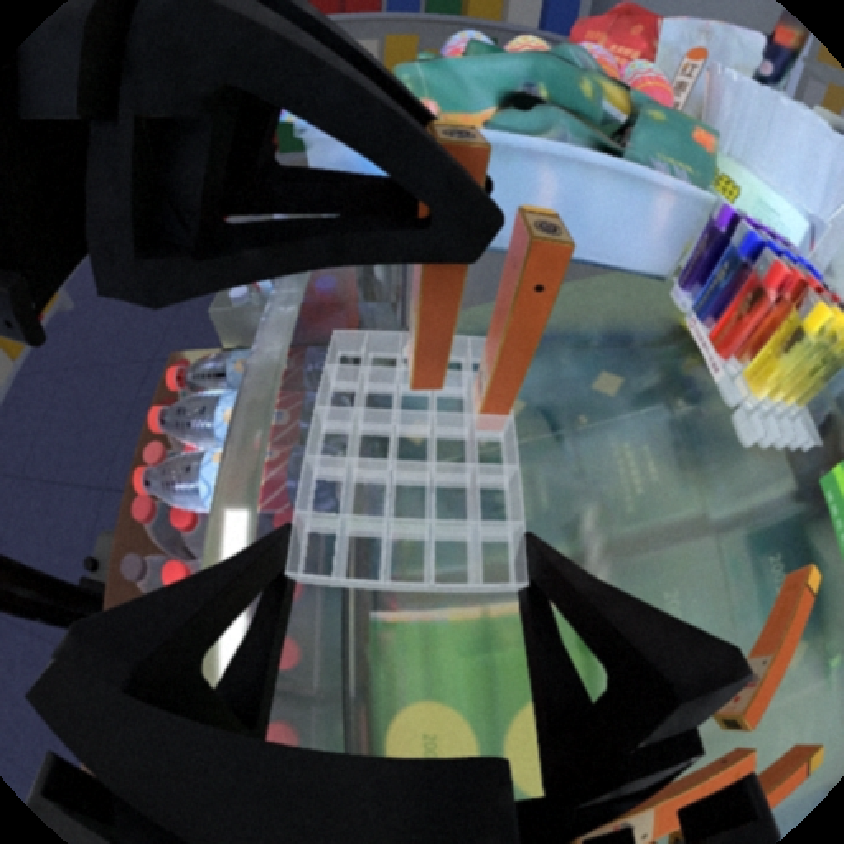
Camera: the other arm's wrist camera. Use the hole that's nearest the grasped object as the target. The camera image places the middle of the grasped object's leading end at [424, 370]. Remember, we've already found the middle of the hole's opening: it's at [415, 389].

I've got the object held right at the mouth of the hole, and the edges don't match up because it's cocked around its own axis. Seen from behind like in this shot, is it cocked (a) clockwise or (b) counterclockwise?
b

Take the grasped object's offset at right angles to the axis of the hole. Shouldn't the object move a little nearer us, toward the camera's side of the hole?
Yes

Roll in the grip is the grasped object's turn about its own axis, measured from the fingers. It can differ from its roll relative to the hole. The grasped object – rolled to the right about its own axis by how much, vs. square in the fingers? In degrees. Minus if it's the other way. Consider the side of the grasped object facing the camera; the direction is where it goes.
7

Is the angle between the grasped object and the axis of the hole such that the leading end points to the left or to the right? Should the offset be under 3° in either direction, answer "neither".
neither

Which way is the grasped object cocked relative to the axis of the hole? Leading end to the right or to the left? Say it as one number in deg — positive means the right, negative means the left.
-1

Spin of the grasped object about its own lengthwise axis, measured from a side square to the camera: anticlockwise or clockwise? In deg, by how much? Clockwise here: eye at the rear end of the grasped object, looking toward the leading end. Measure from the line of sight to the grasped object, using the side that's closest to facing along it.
11° anticlockwise

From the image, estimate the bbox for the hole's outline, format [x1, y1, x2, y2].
[395, 368, 434, 411]

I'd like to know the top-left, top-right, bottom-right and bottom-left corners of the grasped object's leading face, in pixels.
[406, 352], [437, 352], [443, 390], [410, 391]

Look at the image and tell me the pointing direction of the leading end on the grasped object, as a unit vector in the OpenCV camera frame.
[-0.08, 0.53, 0.84]

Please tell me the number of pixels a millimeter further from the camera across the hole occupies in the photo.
2.2

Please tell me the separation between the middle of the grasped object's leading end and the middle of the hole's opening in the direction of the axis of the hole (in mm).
7

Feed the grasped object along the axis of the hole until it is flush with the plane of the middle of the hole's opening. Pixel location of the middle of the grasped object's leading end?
[423, 383]

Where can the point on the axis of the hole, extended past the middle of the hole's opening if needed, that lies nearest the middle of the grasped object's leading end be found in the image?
[416, 376]
